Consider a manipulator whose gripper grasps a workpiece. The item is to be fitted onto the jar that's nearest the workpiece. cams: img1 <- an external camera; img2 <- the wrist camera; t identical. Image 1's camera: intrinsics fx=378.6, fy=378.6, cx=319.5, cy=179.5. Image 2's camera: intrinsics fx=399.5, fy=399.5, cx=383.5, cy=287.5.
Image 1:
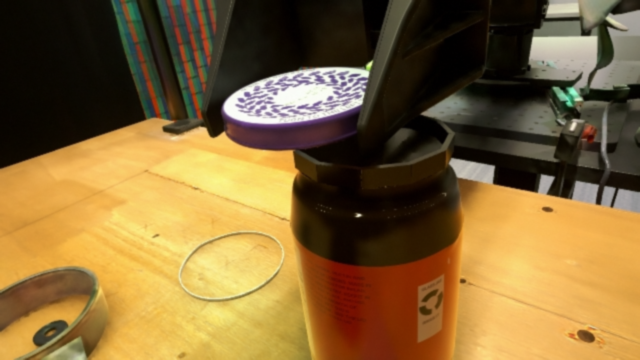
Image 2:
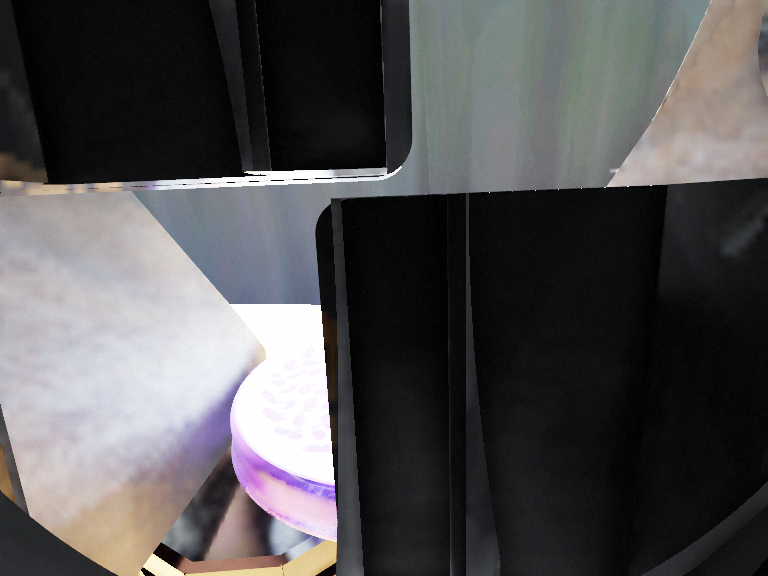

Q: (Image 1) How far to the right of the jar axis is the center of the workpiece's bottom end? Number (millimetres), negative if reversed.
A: -24.1
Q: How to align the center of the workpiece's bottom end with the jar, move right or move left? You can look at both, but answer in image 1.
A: Right
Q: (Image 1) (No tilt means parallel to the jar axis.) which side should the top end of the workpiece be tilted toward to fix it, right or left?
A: right
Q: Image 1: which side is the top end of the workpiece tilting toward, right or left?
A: left
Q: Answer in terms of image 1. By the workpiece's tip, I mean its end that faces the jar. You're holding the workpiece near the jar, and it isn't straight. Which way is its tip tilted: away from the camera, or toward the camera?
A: away
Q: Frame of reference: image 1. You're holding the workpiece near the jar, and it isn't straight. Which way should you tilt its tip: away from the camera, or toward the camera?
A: toward
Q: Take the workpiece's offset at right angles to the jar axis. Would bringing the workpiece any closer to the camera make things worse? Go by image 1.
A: No
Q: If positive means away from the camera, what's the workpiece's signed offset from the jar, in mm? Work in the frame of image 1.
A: +13.5 mm
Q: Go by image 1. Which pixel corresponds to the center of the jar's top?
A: x=370, y=134
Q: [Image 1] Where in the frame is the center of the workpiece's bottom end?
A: x=306, y=113
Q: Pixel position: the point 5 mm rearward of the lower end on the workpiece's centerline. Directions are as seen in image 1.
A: x=304, y=101
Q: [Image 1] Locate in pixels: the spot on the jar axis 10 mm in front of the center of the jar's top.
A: x=369, y=108
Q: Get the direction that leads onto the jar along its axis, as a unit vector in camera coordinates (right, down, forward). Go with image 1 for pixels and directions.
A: [0.10, 0.89, 0.45]
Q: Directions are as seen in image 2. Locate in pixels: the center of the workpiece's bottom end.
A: x=388, y=414
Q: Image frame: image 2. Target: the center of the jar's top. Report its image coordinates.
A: x=270, y=441
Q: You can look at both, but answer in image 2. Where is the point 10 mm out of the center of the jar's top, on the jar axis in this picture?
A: x=264, y=405
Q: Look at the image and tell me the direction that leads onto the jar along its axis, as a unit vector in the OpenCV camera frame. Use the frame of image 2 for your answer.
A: [0.04, 0.93, 0.36]
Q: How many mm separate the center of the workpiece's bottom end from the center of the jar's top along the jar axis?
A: 6.5 mm
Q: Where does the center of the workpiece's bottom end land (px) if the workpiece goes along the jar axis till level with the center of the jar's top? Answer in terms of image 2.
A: x=389, y=437
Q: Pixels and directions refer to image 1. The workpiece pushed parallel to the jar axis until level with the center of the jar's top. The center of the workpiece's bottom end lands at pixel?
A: x=308, y=128
